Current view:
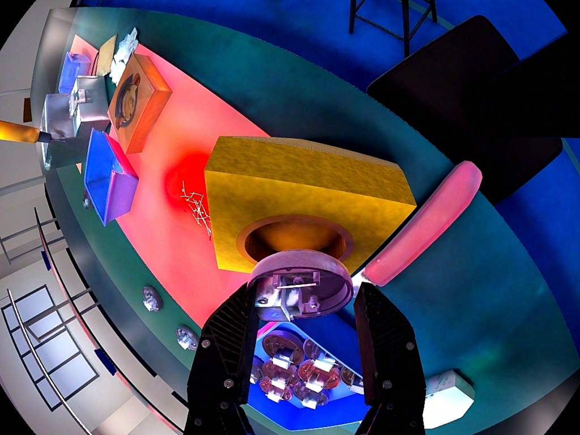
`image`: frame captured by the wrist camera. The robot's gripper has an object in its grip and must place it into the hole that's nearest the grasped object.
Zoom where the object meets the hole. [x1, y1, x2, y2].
[150, 120, 370, 340]
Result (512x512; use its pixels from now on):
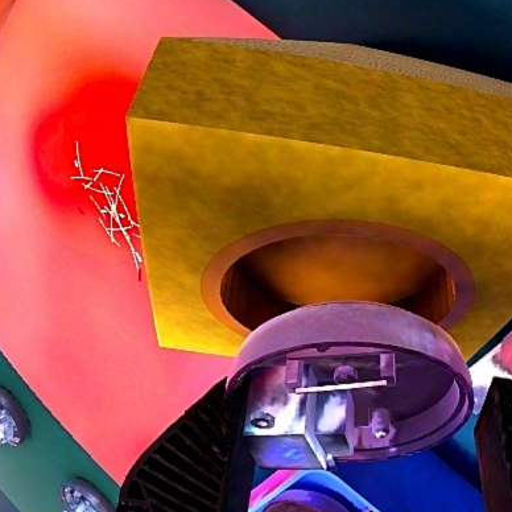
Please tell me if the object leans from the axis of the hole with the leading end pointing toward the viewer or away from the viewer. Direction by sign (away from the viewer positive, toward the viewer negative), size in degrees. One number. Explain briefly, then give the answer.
If it were straight, the object would be seen about 67° from end-on
It's seen about 56° from end-on
Its back end leans 67 - 56 = 11° toward the viewer, so its leading end points away from the viewer
=> 11
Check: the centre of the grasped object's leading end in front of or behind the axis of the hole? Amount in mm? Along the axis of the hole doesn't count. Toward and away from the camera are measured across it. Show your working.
Leading end at (350, 362), hole at (337, 303)
Gap along the axis ≈ 14.7 mm
Pushed straight in, it lands at (350, 315)
Its miss has a component of 12.1 px away from the viewer
Scale that way ≈ 1.67 px/mm
Offset = 12.1 / 1.67 = 7.2 mm
=> Behind, 7.2 mm
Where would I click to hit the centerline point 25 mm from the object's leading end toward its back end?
(348, 444)
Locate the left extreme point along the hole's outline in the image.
(221, 301)
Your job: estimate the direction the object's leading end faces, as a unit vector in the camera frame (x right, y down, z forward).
[0.05, -0.67, 0.74]
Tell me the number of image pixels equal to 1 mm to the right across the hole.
3.6
